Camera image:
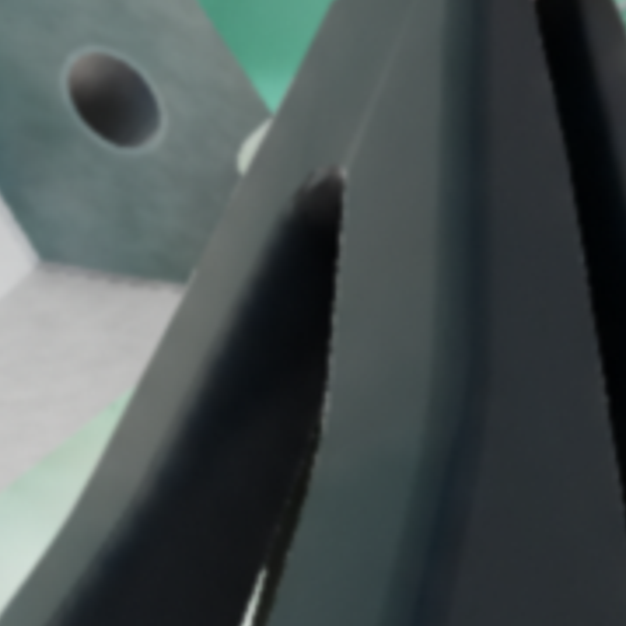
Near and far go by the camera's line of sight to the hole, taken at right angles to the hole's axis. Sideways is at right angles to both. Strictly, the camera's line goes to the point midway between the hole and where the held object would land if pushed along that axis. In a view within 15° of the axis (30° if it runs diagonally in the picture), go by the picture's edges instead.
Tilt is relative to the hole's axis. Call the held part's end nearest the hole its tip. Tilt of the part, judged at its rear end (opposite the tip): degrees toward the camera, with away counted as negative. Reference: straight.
9°

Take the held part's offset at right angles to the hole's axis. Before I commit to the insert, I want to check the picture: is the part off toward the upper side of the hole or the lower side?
It's off toward the lower side in the picture.

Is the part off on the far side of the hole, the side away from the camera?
No

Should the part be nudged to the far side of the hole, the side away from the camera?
Yes
